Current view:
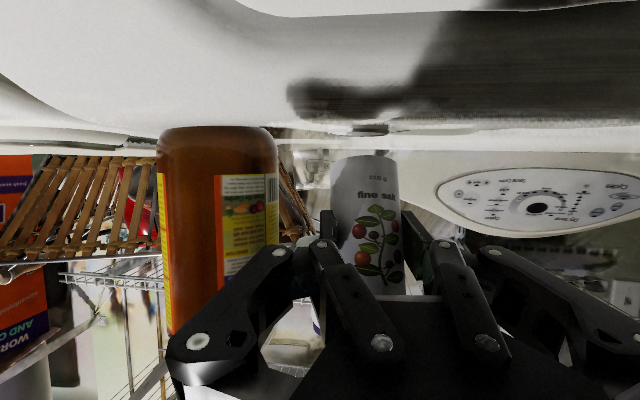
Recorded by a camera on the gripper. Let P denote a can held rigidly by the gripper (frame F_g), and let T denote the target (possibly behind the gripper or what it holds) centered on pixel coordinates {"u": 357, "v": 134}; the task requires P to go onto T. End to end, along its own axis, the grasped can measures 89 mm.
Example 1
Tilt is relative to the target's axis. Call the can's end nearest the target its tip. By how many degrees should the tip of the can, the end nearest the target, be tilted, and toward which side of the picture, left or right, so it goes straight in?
4° to the right
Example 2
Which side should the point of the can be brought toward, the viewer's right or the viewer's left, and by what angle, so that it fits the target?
The viewer's right, 4°
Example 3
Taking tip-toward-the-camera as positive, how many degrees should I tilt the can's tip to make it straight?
23 degrees
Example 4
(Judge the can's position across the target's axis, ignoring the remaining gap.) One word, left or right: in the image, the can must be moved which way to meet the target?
left
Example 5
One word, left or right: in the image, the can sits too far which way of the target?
right
